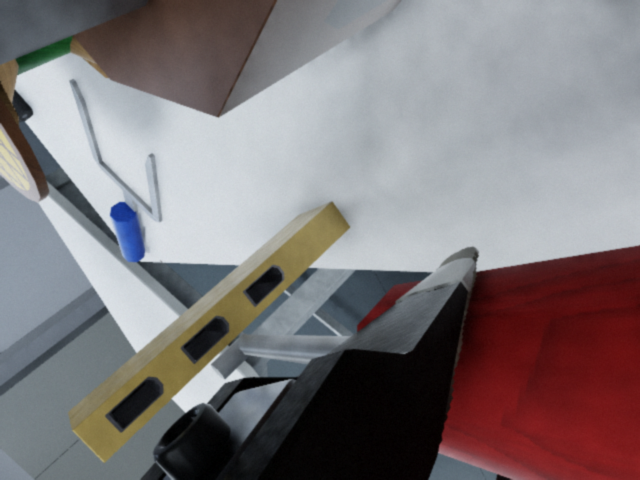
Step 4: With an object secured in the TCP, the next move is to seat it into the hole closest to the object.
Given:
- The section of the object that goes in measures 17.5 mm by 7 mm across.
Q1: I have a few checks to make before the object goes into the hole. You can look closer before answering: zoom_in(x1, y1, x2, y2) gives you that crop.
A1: zoom_in(150, 250, 340, 440)
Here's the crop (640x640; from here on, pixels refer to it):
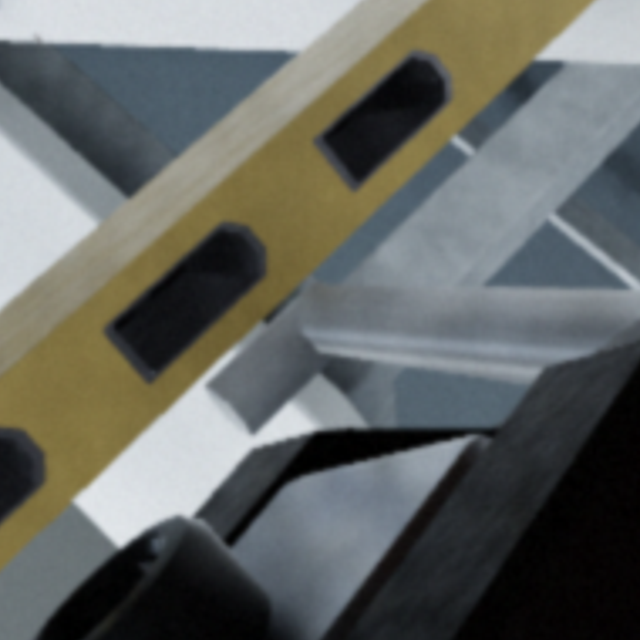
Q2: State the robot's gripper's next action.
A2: Swing the object's rear end 6° away from the camera, pivoting on its leading end. Shift the object 4.6 mm up in the image and 4.5 mm toward the camera. Then guide it straight in.
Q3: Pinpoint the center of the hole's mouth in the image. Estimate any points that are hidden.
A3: [192, 295]
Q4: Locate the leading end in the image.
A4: [280, 351]
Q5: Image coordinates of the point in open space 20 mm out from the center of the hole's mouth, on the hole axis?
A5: [248, 302]
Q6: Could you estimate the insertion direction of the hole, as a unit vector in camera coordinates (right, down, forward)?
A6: [-0.51, 0.15, 0.85]
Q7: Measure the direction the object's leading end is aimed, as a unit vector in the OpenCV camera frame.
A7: [-0.43, 0.18, 0.88]
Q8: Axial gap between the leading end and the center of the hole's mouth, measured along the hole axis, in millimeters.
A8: 20.4 mm
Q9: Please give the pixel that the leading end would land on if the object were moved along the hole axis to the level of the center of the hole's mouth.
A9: [220, 340]
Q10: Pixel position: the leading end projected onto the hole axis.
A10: [249, 302]
